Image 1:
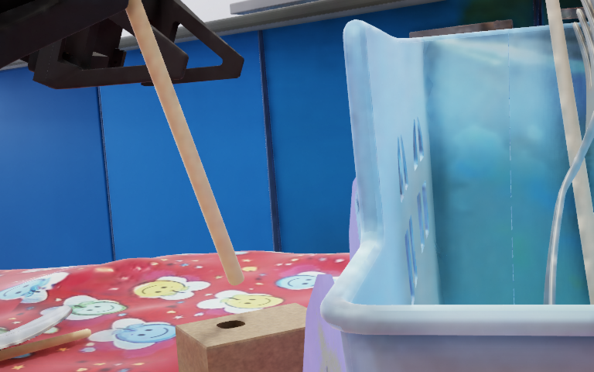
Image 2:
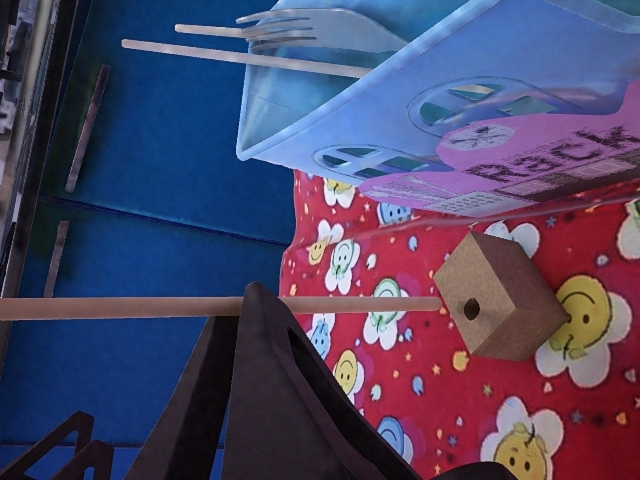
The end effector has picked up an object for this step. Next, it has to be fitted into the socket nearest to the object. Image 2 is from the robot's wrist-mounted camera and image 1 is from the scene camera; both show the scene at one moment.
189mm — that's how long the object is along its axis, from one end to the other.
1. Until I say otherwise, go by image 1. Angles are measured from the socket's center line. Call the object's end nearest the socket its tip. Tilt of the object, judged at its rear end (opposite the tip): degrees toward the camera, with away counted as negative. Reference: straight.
18°

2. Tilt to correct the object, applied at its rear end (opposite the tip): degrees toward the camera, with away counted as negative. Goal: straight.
-18°

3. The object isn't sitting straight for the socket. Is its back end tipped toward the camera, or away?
Toward

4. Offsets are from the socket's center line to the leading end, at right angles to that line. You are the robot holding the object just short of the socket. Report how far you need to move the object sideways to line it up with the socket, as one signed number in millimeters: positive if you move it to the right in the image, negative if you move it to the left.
-2.9 mm

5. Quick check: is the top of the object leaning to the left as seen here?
Yes.

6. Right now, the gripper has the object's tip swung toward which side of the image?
Right

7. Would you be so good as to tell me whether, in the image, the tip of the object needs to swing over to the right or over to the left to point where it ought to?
It needs to swing 14° over to the left.

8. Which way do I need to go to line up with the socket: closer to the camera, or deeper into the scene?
Closer to the camera.

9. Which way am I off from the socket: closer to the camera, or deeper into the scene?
Deeper into the scene.
